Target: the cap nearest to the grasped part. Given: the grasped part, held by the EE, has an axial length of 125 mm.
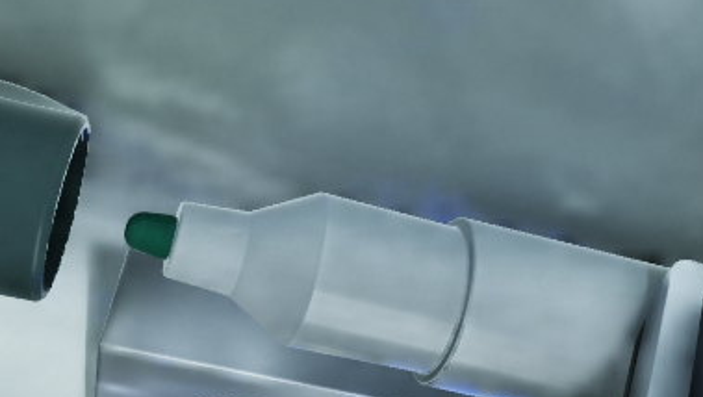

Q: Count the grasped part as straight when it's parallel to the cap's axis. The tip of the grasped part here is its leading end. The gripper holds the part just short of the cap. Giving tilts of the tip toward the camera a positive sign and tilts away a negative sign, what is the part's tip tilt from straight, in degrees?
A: +5°
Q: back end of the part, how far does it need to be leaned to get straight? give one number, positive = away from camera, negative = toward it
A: -5°
